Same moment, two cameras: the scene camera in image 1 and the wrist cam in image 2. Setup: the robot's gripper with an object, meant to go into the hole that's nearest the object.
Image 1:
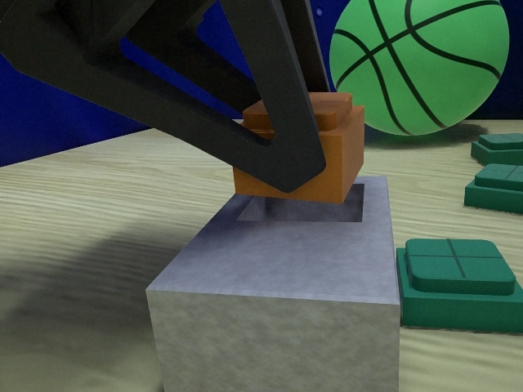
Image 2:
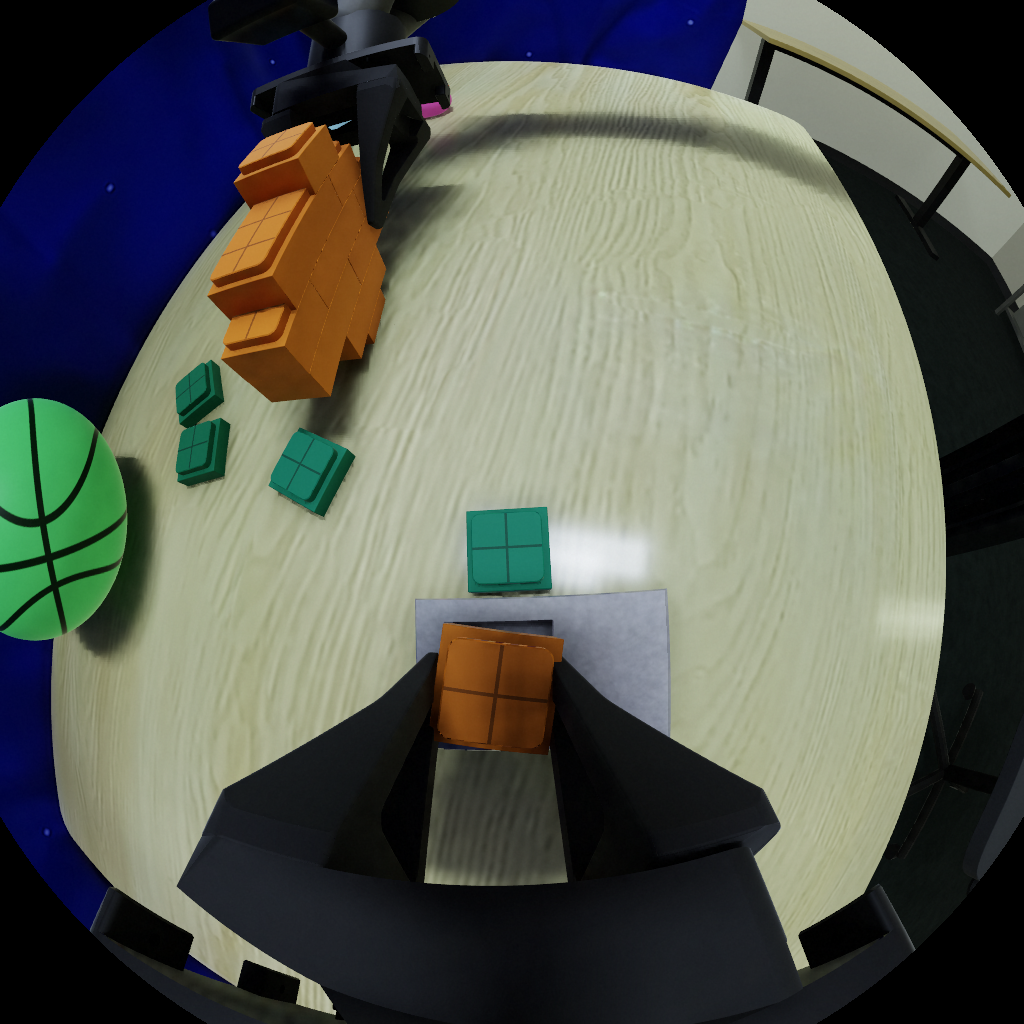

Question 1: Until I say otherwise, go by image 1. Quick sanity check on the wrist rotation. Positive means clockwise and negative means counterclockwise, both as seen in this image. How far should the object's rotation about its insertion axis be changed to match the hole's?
-9°

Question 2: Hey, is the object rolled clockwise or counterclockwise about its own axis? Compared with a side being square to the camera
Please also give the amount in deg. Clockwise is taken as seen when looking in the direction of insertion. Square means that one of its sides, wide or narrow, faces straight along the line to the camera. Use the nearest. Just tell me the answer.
18° clockwise

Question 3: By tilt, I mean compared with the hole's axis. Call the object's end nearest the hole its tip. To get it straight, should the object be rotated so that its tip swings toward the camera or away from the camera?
Toward the camera

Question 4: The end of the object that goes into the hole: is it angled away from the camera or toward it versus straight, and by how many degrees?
Away from the camera, 6°

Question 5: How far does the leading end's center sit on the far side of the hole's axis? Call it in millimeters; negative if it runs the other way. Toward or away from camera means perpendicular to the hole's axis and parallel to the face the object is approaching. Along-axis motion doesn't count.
0.5
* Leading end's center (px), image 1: (302, 177)
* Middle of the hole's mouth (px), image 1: (305, 200)
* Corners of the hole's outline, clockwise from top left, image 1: (263, 184), (364, 183), (362, 222), (235, 220)
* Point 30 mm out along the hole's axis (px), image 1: (300, 104)
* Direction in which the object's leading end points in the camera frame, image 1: [0.08, 0.91, 0.41]
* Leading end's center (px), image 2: (495, 681)
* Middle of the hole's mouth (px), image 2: (499, 675)
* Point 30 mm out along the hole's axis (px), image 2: (487, 695)
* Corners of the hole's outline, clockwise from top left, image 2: (443, 621), (553, 619), (556, 727), (447, 727)
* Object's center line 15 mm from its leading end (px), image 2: (495, 689)
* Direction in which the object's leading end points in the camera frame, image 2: [-0.04, 0.26, 0.96]
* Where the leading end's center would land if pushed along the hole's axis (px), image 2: (498, 677)
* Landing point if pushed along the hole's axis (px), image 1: (304, 200)
